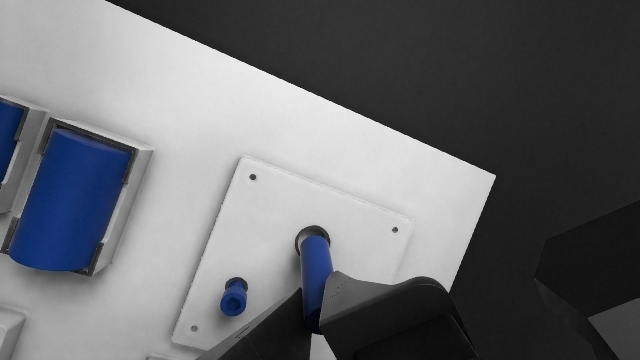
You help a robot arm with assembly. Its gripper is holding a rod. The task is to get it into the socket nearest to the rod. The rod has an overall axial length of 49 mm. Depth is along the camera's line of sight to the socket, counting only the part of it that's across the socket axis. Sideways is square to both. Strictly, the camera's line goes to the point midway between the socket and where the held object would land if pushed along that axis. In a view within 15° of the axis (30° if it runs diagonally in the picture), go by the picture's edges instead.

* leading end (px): (314, 247)
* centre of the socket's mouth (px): (312, 243)
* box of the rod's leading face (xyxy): [299, 235, 328, 258]
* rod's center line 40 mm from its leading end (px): (321, 304)
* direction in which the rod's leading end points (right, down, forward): [-0.10, -0.42, 0.90]
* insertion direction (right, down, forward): [-0.18, -0.09, 0.98]
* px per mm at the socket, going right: 1.7
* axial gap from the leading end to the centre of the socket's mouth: 0.008 m
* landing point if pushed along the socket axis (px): (312, 242)
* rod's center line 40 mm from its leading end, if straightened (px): (329, 276)

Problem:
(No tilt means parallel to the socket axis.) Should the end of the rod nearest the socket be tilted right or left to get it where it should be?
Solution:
left

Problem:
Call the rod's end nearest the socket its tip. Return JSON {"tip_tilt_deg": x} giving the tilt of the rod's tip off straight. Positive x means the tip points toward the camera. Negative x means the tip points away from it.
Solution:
{"tip_tilt_deg": 16}

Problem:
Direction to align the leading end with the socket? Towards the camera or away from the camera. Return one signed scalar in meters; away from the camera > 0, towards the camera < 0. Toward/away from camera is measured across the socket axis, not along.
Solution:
0.000
